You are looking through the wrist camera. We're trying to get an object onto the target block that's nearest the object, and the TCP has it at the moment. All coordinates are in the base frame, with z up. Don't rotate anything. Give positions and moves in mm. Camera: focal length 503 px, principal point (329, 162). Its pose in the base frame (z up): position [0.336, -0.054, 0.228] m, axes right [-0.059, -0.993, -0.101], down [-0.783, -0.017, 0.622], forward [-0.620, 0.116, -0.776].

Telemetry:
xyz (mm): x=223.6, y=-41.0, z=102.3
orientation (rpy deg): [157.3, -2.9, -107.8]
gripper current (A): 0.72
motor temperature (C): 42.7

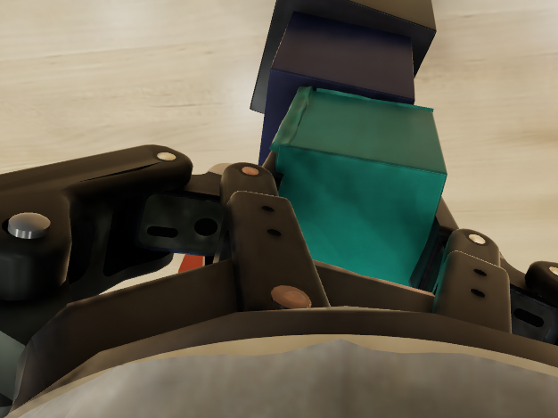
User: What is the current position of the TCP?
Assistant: x=223.6, y=-41.0, z=102.3

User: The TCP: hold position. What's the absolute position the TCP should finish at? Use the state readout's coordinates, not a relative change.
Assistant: x=223.6, y=-41.0, z=102.3

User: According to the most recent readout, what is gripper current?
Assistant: 0.72 A
